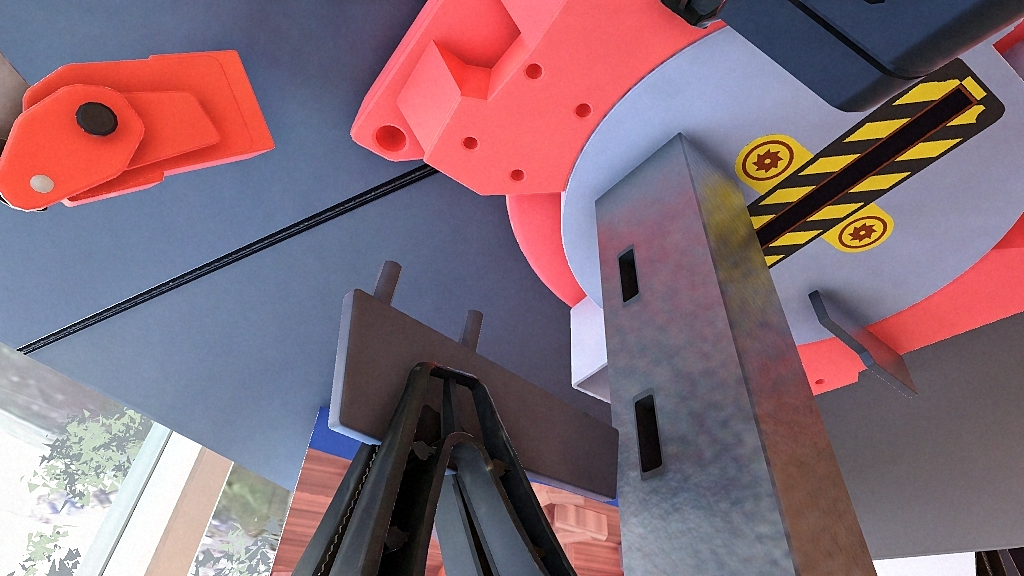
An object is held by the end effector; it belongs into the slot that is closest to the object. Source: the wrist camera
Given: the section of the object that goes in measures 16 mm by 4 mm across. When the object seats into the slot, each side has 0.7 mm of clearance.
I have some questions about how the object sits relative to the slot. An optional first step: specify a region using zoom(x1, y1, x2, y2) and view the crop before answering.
zoom(380, 176, 780, 576)
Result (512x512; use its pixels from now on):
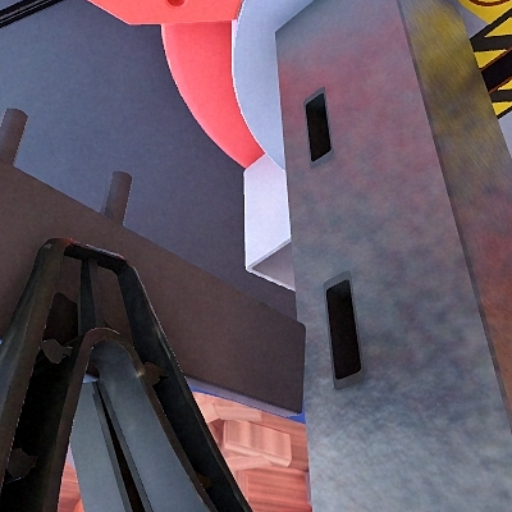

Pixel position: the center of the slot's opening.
(342, 327)

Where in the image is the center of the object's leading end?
(297, 370)

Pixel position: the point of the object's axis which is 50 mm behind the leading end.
(50, 253)

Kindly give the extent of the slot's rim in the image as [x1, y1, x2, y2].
[325, 277, 361, 381]

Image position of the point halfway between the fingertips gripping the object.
(72, 262)

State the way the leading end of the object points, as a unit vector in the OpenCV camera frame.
[0.74, 0.46, 0.49]

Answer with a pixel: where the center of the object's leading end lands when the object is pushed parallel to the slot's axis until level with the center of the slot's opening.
(321, 382)

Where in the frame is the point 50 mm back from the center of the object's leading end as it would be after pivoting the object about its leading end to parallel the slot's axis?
(41, 253)

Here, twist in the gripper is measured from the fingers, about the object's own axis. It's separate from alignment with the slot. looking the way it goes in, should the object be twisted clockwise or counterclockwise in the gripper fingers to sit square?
counterclockwise

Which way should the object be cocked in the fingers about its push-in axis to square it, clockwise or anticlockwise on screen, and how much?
anticlockwise, 10°

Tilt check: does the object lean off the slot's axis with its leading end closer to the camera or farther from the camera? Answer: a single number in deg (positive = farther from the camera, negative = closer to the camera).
3

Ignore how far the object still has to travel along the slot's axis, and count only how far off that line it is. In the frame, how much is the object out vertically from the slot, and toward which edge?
10 mm, toward the bottom edge

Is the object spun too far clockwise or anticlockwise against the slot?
clockwise
